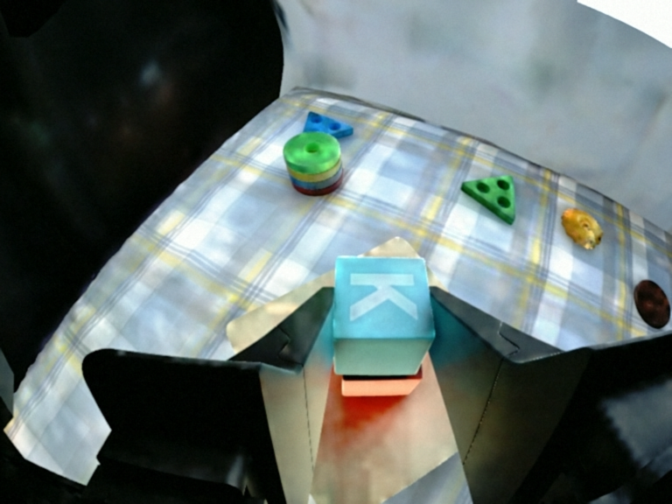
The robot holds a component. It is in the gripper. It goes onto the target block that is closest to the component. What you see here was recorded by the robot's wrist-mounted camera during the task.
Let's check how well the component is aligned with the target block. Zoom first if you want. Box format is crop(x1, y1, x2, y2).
crop(310, 250, 490, 430)
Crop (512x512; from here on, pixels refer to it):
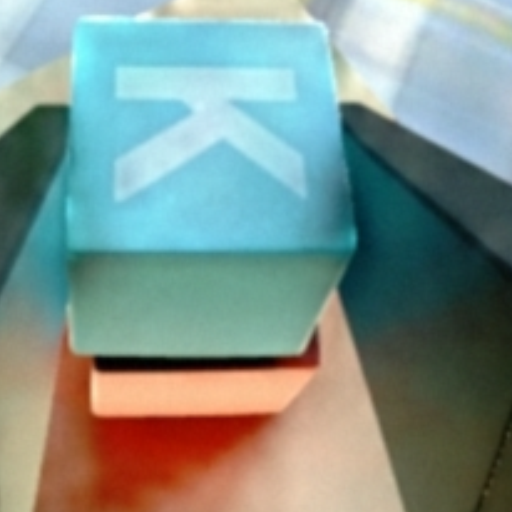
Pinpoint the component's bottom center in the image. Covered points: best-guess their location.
(185, 253)
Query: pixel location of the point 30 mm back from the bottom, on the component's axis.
(207, 127)
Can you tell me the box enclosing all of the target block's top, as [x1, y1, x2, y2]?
[91, 160, 325, 374]
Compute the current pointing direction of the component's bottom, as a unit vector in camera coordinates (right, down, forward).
[0.02, 0.65, 0.76]
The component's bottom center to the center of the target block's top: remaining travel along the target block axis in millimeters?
1.5 mm
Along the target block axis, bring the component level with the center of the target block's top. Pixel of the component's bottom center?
(184, 257)
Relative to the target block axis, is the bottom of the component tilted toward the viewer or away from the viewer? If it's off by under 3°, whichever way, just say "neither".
Toward
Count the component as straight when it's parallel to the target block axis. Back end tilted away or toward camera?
away
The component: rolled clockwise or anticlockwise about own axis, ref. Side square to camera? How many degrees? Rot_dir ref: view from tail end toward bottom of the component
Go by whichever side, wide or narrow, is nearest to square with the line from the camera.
Anticlockwise, 10°
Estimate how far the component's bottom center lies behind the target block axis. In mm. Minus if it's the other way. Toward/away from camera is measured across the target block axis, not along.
+0.2
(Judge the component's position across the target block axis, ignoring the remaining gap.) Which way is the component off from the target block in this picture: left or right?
left
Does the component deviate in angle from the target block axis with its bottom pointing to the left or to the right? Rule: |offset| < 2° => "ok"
ok
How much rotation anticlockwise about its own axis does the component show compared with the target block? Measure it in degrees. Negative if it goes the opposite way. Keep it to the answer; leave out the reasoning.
-1
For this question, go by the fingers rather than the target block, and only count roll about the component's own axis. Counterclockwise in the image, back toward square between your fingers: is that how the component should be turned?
Yes
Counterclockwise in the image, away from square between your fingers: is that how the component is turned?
No
